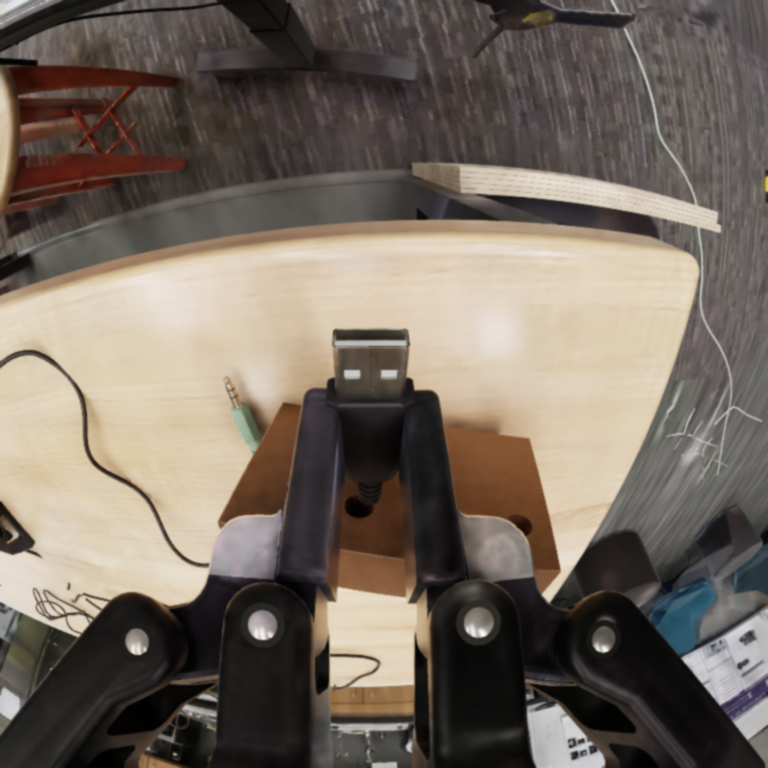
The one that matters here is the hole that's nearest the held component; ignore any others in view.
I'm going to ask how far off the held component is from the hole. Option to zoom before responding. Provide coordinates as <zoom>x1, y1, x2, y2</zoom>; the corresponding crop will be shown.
<zoom>230, 410, 420, 600</zoom>
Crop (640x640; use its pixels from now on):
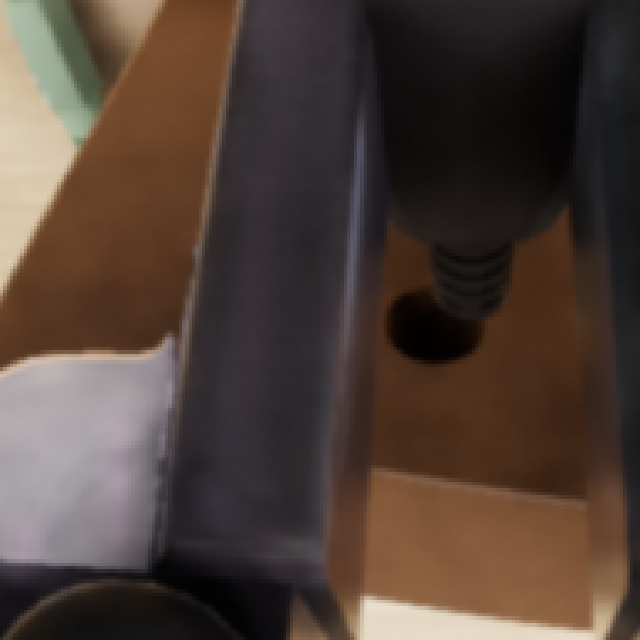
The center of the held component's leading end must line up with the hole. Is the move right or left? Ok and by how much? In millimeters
left, 3 mm
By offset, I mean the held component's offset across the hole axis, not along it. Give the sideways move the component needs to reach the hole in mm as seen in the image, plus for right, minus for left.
-3 mm
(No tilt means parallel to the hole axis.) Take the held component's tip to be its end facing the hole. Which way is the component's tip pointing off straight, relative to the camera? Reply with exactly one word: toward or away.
away
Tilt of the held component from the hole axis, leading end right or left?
right
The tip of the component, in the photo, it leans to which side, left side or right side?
right
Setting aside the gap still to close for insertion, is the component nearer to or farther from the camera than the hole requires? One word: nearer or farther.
nearer
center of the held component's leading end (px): (471, 287)
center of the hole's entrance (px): (434, 324)
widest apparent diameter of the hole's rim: 100 px
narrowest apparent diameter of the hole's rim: 76 px
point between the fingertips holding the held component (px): (473, 13)
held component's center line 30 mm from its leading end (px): (471, 85)
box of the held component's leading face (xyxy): [432, 253, 510, 323]
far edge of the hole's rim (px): (438, 287)
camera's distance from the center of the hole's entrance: 12.0 cm
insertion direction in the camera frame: [-0.10, 0.84, 0.54]
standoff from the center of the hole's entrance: 13 mm
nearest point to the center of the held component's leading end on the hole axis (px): (442, 232)
